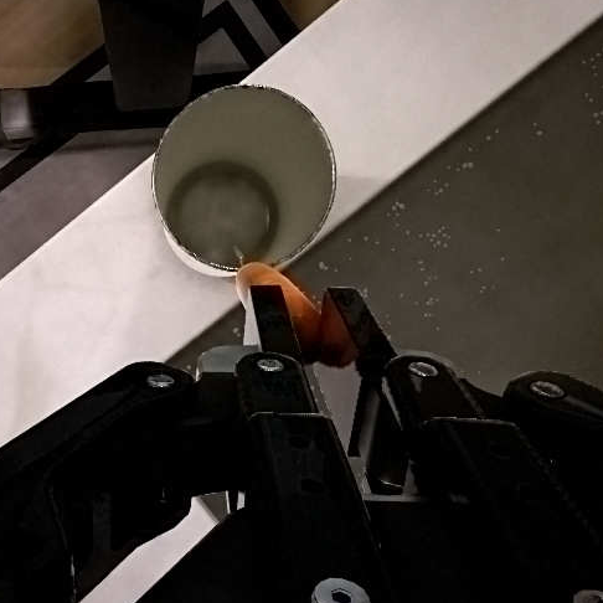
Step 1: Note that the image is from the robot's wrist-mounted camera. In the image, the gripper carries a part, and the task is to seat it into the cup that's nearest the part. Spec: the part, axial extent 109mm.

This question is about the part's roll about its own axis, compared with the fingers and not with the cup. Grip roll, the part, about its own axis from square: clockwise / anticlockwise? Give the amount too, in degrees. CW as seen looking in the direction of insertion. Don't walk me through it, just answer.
anticlockwise, 28 degrees

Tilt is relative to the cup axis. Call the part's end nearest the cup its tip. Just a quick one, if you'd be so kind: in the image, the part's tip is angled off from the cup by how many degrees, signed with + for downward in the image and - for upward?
-14°

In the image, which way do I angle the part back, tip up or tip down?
Tip down

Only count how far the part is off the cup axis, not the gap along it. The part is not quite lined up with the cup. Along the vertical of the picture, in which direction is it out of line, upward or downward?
Downward

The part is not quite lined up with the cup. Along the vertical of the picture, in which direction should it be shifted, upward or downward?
Upward

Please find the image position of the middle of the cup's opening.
(243, 178)

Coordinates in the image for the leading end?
(242, 265)

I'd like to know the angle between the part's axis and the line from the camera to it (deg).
11 degrees

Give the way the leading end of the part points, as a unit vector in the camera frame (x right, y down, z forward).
[0.02, -0.33, 0.94]

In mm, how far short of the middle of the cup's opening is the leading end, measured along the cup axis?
Hard to tell when looking along the axis: about 0 to 11 mm. A side view would settle it.

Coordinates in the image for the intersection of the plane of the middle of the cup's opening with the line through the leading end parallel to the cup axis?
(241, 265)

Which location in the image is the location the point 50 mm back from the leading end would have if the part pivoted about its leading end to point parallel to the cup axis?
(262, 249)

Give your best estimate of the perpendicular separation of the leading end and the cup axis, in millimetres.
31 mm
